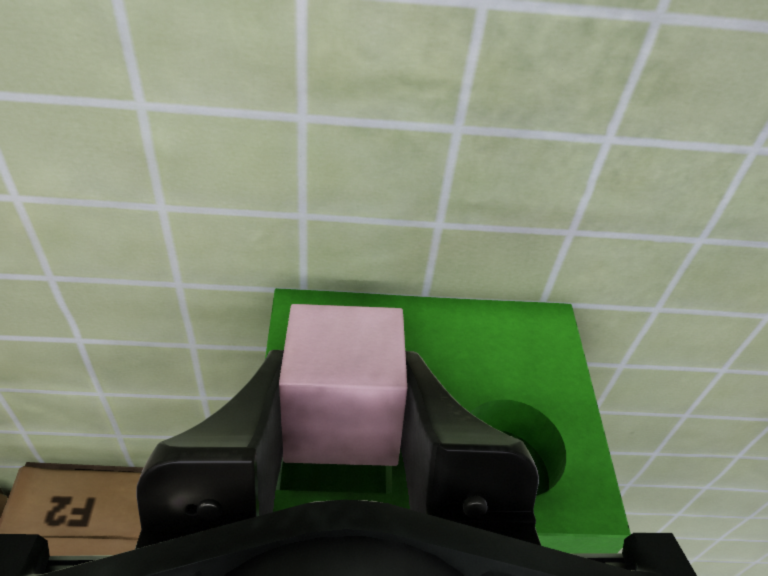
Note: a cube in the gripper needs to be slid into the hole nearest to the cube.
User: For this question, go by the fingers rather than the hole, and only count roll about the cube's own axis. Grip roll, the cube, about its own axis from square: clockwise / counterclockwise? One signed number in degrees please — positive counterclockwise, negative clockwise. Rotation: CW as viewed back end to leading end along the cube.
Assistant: -1.4
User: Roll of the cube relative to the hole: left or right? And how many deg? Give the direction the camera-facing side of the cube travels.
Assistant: 0.3° left
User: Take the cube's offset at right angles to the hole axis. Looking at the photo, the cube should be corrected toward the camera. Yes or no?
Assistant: Yes
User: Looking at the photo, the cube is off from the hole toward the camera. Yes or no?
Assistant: No
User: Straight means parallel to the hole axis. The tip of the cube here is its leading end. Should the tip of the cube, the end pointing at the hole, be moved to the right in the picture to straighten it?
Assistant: No
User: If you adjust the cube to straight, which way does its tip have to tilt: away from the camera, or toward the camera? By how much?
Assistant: Away from the camera, 10.3 degrees
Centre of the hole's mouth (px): (336, 439)
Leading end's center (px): (342, 421)
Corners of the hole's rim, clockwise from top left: (285, 390), (390, 394), (392, 493), (274, 489)
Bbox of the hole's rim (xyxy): [274, 390, 392, 493]
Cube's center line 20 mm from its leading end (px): (344, 377)
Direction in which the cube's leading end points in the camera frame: [-0.06, 0.79, 0.61]
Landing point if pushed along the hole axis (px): (342, 428)
